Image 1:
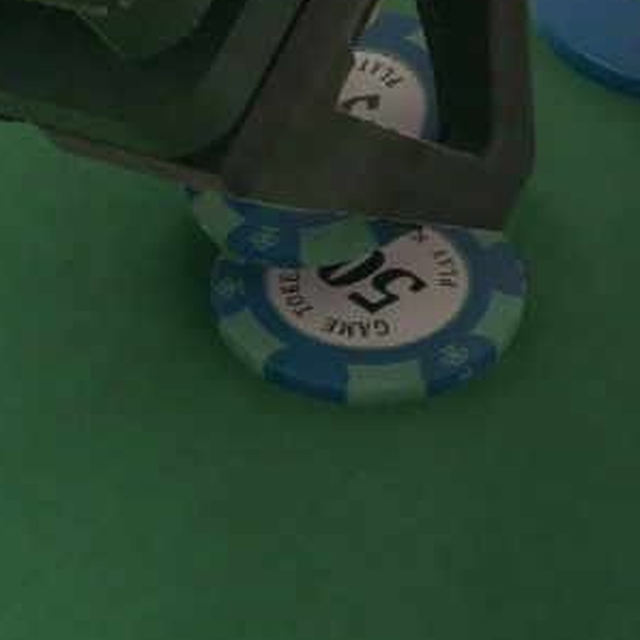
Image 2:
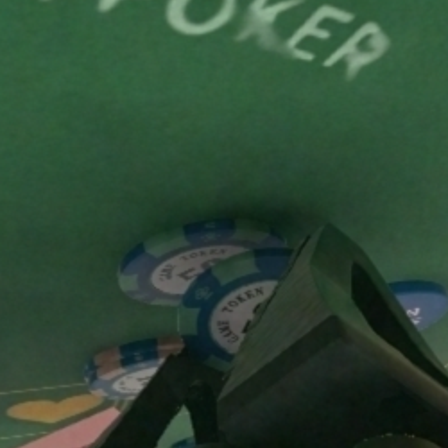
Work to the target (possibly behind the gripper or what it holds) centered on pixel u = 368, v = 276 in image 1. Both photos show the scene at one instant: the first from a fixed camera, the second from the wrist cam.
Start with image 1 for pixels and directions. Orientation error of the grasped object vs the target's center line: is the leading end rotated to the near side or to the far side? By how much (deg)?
far side, 10°
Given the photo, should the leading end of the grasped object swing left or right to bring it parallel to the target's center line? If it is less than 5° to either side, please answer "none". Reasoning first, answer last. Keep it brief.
Leading end at (337, 143)
10 mm back along its center line: (307, 91)
If it were straight, that would be at (336, 79)
The difference has a component of 28.3 px left
At about 8.21 px/mm, that's 28.3 / 8.21 = 3.4 mm
Its rear end leans asin(3.4 / 10) = 20° that way, so its leading end points right
Answer: left
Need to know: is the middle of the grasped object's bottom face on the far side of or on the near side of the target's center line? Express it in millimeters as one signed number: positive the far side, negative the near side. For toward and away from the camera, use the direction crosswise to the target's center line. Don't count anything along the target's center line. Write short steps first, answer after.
Image 1: leading end at (337, 143), target at (368, 276)
Image 2: leading end at (265, 311), target at (205, 272)
Let g be the gap along the axis, d the offset away from image 1's camera, and s the offset to the right in image 1
s ≈ -3.8 mm
In image 1 it looks 16.8 mm out along the axis: 0.74 g + 0.67 d + 0.01 s = 16.8
In image 2 it looks 11.5 mm across the axis (right is positive): 0.97 d - 0.24 s = 11.5
Solving: g = 12.9 mm, d = 10.9 mm
Answer: 10.9
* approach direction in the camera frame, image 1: [-0.04, 0.73, 0.68]
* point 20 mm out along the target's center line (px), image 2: (222, 352)
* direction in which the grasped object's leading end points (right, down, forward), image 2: [-0.15, -0.72, 0.68]
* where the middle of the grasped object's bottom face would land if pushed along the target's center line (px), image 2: (253, 260)
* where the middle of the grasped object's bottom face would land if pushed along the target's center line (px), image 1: (338, 220)
